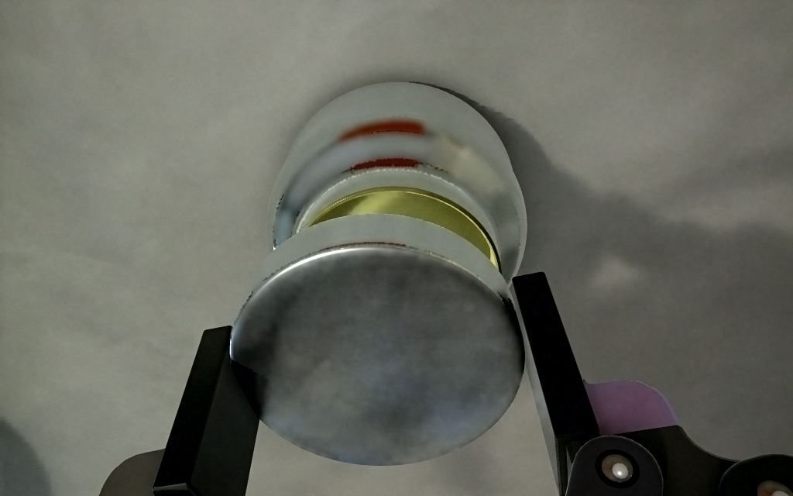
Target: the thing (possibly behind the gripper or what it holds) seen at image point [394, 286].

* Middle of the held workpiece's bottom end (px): (379, 333)
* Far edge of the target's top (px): (389, 368)
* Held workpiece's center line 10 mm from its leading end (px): (377, 363)
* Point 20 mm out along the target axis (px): (392, 333)
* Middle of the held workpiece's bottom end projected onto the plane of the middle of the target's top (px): (382, 284)
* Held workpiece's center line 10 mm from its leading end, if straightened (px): (377, 362)
